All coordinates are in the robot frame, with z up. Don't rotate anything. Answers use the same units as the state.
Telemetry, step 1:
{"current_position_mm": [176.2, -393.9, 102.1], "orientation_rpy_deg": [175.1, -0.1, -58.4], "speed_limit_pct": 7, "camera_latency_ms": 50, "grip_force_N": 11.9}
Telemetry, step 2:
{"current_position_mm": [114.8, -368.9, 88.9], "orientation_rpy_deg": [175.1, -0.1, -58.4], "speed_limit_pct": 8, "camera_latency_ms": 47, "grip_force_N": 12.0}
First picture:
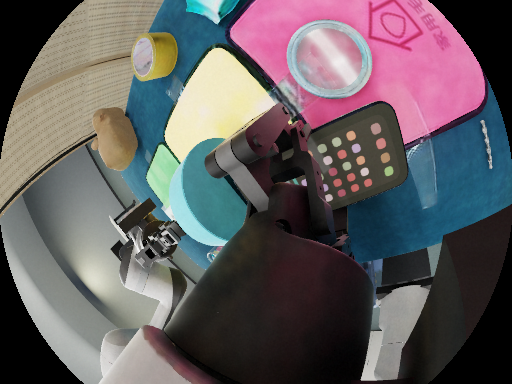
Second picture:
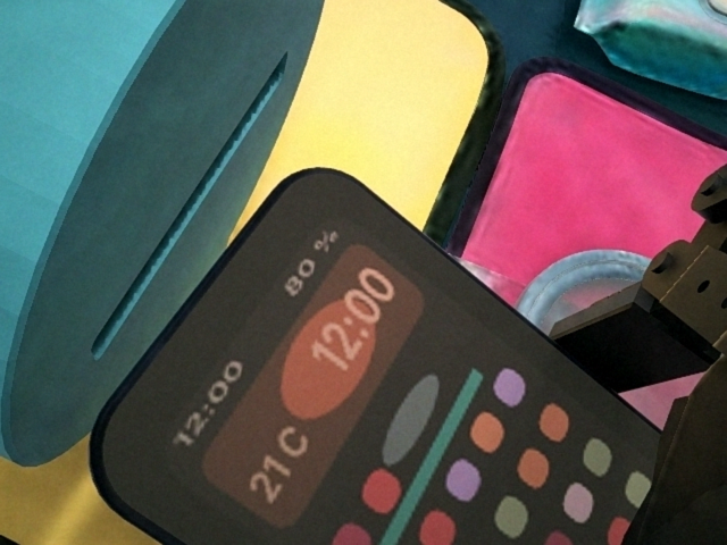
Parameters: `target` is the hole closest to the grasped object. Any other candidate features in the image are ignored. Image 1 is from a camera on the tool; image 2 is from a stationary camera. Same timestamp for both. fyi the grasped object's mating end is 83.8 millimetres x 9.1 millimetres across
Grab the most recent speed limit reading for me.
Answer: 8%
